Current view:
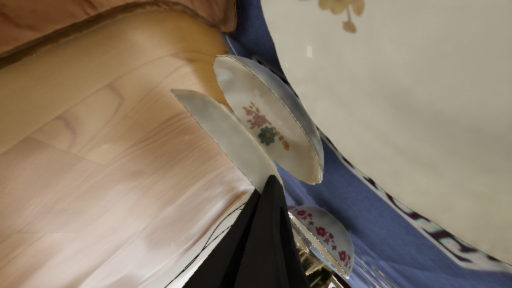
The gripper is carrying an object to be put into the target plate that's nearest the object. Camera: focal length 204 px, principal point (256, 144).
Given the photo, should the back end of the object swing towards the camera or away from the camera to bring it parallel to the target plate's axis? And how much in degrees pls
2° towards
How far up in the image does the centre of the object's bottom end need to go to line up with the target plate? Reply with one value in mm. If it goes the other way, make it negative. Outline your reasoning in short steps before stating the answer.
Leading end at (247, 137), target plate at (262, 126)
Gap along the axis ≈ 14.0 mm
Pushed straight in, it lands at (262, 125)
Its miss has a component of 0.6 px up in the image
Scale that way ≈ 1.34 px/mm
Offset = 0.6 / 1.34 = 0.4 mm
Answer: -0.4
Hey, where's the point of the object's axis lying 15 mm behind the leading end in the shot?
(232, 150)
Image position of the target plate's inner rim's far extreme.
(251, 134)
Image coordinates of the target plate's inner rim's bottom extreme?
(308, 182)
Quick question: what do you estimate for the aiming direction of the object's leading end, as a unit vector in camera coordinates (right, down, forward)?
[0.75, -0.65, 0.14]
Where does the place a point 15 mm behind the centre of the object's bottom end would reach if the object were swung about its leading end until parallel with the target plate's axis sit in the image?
(232, 150)
